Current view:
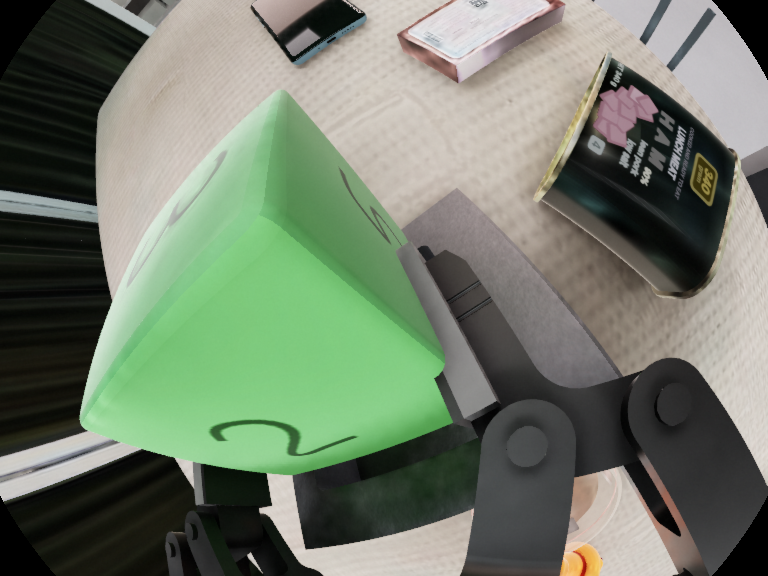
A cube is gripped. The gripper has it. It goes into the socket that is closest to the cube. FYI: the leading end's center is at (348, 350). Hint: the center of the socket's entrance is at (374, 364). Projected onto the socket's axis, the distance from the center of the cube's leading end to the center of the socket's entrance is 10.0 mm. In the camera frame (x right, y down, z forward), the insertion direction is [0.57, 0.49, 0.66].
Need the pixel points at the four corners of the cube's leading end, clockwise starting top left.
(272, 318), (400, 227), (494, 402), (292, 485)

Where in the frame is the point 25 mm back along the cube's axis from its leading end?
(295, 320)

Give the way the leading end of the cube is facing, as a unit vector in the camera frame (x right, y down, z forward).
[0.51, 0.48, 0.71]

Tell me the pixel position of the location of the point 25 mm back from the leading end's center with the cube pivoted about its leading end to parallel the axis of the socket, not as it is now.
(291, 319)

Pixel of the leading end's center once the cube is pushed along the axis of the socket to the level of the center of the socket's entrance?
(366, 360)

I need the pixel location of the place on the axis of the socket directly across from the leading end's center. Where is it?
(356, 354)

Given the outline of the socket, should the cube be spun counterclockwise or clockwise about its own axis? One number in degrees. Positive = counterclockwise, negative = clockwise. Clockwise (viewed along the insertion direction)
1

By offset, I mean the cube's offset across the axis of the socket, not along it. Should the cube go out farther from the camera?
No

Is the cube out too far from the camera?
Yes

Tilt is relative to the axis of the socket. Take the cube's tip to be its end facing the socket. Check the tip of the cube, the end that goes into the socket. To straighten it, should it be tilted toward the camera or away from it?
Toward the camera

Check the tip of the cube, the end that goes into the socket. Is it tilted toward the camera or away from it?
Away from it
